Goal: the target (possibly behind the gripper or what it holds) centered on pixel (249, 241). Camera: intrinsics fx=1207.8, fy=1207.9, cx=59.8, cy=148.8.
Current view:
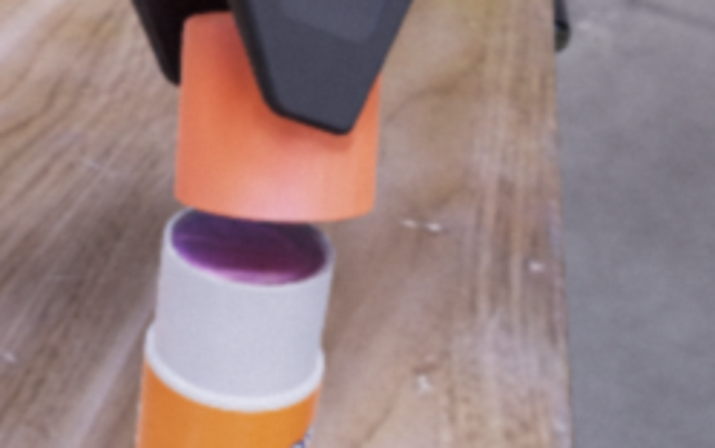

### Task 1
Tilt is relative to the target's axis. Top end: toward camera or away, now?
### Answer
away

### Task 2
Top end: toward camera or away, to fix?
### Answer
toward

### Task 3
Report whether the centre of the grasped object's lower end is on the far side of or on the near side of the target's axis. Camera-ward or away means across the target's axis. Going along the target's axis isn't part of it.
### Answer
Near side

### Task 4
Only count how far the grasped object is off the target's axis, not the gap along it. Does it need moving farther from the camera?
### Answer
Yes.

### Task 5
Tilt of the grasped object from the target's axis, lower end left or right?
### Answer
Right

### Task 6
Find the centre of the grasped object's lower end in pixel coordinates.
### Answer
(272, 198)

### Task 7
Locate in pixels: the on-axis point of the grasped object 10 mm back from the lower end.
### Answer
(276, 127)

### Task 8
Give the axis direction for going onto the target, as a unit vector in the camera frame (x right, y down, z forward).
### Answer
[-0.05, 0.89, 0.44]

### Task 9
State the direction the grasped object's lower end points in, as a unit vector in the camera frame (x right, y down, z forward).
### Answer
[-0.02, 0.98, 0.18]

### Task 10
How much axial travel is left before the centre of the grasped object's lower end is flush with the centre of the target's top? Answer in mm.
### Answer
9.0 mm

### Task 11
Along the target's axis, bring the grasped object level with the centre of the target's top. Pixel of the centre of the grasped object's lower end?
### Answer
(264, 254)
